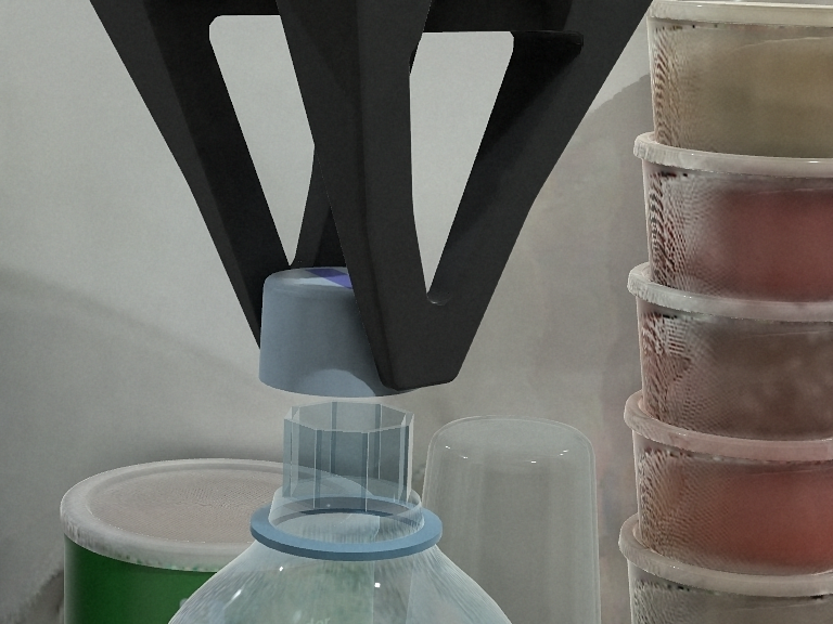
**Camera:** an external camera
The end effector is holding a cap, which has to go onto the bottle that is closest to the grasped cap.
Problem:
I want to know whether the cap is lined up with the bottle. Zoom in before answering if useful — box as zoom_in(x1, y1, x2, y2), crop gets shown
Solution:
zoom_in(180, 220, 460, 500)
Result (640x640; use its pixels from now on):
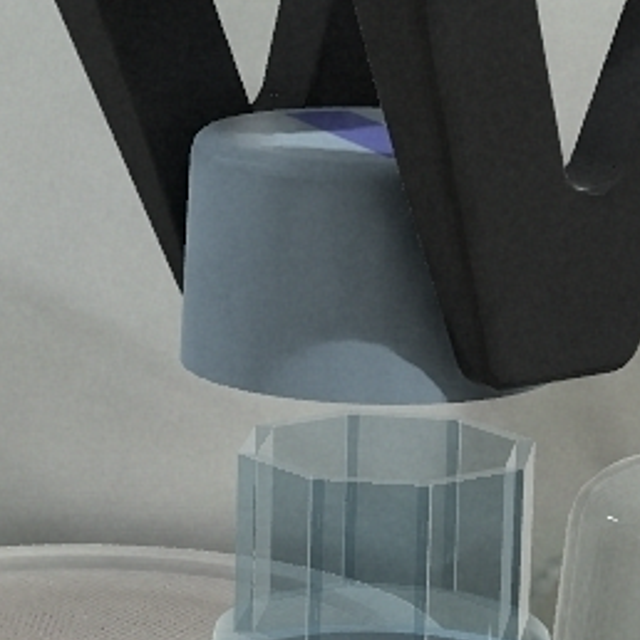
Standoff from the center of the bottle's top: 5.4 mm

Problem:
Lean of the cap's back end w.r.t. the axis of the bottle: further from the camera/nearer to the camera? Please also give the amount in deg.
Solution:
Further, 1°
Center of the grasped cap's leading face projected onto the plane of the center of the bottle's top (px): (368, 432)
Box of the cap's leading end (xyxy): [179, 322, 560, 405]
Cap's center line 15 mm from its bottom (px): (377, 165)
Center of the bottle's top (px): (387, 446)

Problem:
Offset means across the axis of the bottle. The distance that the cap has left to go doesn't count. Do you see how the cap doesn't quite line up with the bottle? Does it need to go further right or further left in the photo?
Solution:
It needs to go further right.

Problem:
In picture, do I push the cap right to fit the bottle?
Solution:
Yes
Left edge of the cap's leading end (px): (179, 356)

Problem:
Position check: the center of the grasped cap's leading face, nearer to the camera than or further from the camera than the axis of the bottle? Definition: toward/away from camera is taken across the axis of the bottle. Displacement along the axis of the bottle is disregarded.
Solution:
Further

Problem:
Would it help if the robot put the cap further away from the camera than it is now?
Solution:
No
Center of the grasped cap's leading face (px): (370, 362)
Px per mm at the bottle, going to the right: 13.5
